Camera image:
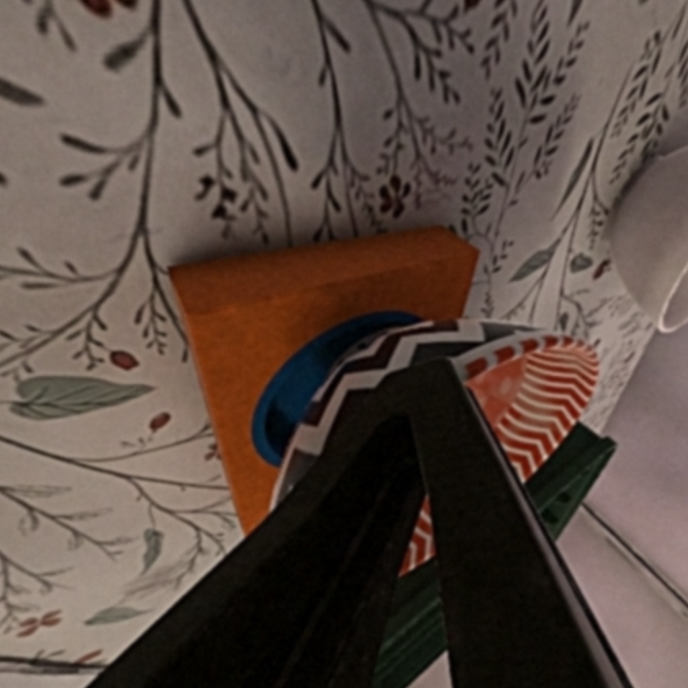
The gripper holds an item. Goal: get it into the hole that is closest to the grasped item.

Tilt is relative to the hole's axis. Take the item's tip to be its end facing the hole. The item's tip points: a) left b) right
b

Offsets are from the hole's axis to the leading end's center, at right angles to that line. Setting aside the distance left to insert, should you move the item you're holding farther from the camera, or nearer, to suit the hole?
Farther

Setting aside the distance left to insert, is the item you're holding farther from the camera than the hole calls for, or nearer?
Nearer

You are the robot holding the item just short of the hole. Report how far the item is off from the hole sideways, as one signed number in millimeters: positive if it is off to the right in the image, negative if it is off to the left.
+12.0 mm
